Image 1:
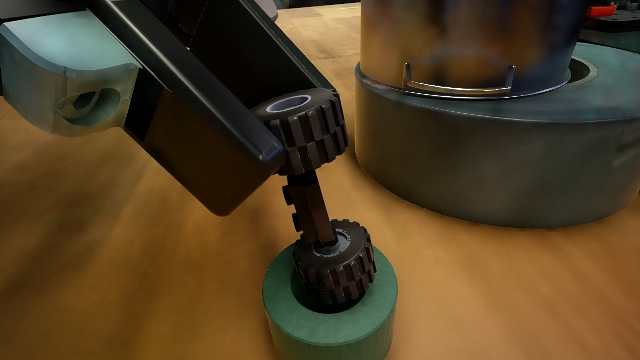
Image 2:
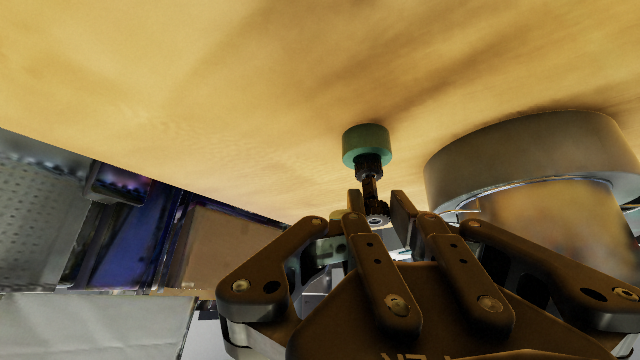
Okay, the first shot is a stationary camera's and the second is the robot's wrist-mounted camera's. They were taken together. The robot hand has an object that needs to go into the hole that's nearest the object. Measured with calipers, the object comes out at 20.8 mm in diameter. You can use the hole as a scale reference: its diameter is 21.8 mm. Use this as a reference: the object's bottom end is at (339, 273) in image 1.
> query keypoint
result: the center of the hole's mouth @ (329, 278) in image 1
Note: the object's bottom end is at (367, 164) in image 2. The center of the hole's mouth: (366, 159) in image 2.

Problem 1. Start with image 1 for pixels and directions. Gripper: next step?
Swing the object's back end 10.1° right and 4.5° closer to the camera, pivoting on its leading end. Shift the object 2.9 mm left. Then push it straight in.
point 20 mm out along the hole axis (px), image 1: (325, 224)
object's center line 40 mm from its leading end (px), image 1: (300, 141)
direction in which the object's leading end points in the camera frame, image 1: [0.24, 0.85, 0.47]
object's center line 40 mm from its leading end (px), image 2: (373, 210)
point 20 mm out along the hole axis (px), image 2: (368, 183)
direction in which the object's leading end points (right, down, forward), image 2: [0.02, -0.81, 0.59]
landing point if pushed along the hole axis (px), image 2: (367, 161)
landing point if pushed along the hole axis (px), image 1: (339, 279)
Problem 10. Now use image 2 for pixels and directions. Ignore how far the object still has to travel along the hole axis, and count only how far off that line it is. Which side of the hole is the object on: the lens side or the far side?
the far side
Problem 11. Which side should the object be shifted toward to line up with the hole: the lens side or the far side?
the lens side
